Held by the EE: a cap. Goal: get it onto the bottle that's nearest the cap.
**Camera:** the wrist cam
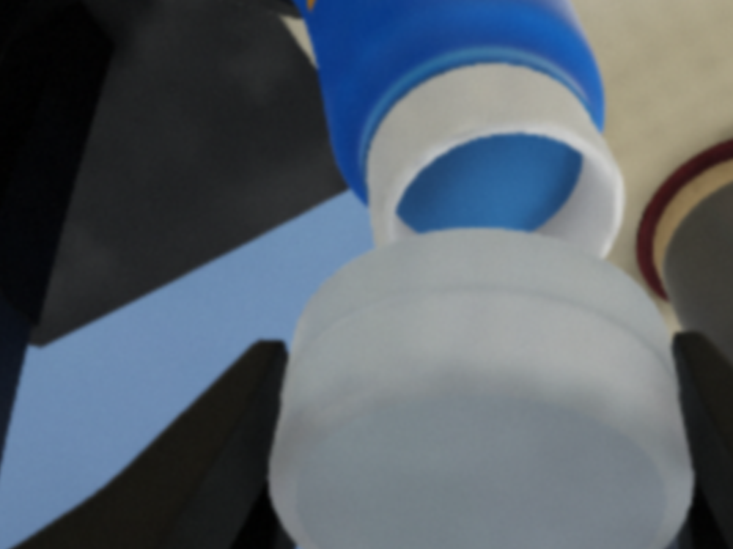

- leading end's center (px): (481, 370)
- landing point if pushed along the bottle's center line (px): (439, 203)
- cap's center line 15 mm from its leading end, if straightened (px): (509, 472)
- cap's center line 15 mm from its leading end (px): (480, 475)
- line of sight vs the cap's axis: 46 degrees
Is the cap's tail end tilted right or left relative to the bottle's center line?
left
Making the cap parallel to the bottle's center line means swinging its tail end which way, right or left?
right
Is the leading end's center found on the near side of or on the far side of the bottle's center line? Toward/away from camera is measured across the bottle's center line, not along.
near side
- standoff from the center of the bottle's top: 0.0321 m
